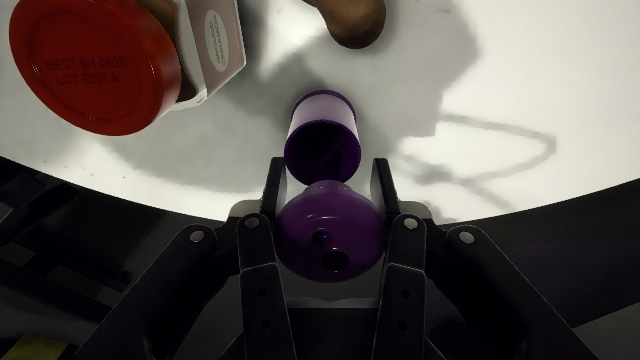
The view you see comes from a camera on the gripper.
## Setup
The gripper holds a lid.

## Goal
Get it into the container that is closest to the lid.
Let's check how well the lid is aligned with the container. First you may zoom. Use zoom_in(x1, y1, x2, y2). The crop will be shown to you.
zoom_in(210, 70, 430, 290)
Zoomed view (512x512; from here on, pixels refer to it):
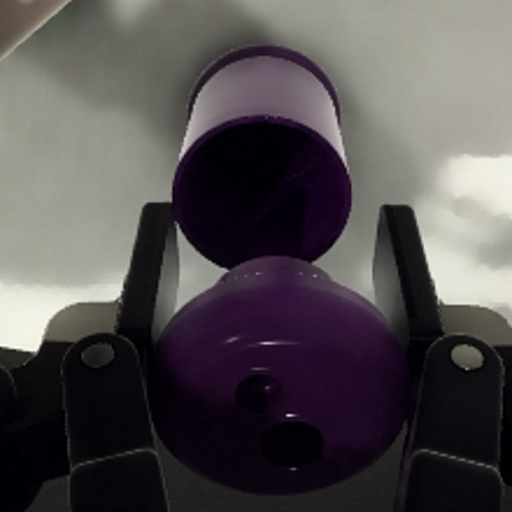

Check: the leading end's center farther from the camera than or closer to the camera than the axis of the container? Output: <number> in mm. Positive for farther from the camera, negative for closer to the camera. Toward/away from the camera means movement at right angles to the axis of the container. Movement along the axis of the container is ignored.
10

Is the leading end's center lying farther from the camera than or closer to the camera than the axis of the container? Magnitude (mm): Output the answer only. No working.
farther, 10 mm

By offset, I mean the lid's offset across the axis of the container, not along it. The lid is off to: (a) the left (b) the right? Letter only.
b

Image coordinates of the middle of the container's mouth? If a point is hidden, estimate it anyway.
(261,201)

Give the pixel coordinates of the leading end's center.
(275,316)

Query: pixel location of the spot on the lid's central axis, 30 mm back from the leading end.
(279,424)

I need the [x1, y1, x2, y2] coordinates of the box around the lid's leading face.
[204, 256, 346, 370]

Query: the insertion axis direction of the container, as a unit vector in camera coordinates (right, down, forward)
[0.02, -0.53, 0.85]

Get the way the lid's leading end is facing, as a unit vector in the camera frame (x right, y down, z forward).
[0.00, -0.53, 0.85]

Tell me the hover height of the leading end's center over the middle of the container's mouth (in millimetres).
33 mm

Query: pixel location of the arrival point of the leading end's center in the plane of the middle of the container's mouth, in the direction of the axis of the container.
(274,236)

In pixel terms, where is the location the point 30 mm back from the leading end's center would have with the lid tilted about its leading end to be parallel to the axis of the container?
(276,424)

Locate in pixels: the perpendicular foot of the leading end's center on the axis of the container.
(259,277)
